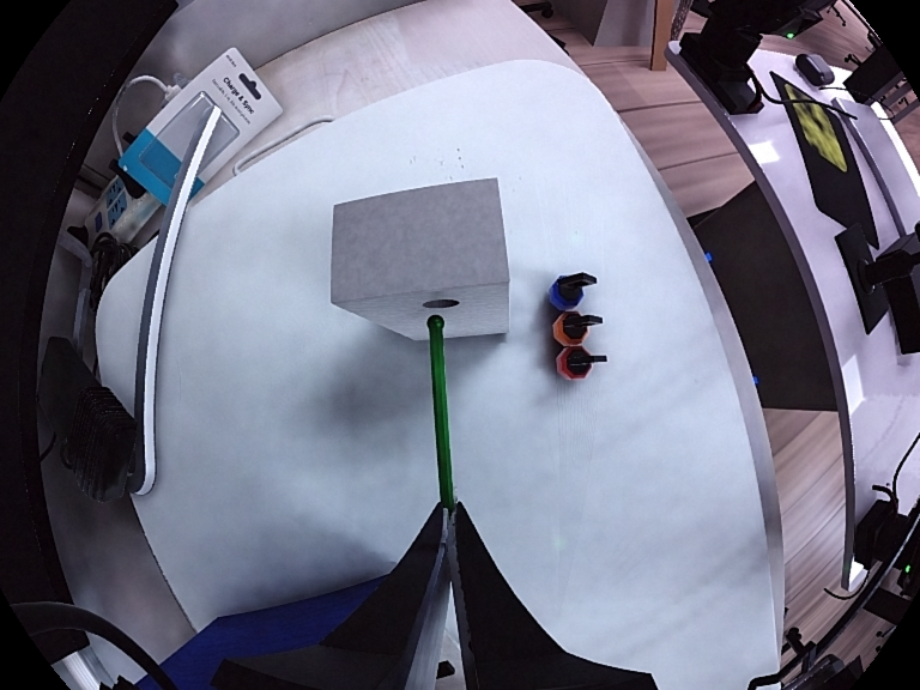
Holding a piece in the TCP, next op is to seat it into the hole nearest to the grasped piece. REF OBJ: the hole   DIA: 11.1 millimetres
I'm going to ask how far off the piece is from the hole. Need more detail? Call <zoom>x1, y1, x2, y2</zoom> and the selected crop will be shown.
<zoom>370, 270, 530, 430</zoom>
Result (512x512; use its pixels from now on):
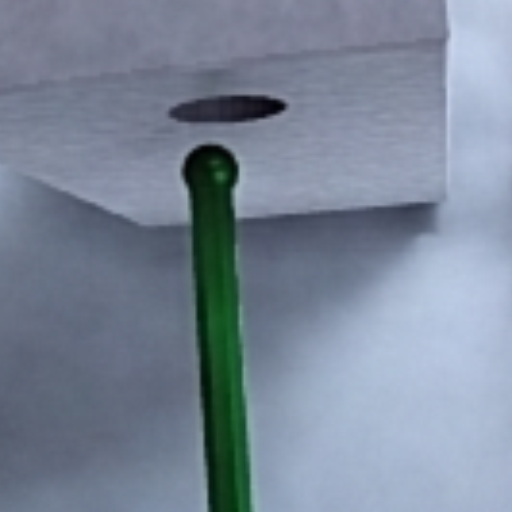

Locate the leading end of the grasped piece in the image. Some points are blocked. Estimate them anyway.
(209, 144)

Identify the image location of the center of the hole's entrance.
(227, 110)

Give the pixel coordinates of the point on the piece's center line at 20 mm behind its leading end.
(221, 353)

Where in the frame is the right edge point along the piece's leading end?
(234, 142)

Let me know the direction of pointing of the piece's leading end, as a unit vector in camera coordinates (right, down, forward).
[-0.06, -0.99, 0.12]

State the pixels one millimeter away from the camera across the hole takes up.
2.4

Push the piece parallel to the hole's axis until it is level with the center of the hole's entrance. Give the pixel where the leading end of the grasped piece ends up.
(207, 120)

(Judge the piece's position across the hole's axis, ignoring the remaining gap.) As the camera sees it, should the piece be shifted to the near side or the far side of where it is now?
the near side

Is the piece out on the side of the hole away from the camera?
Yes
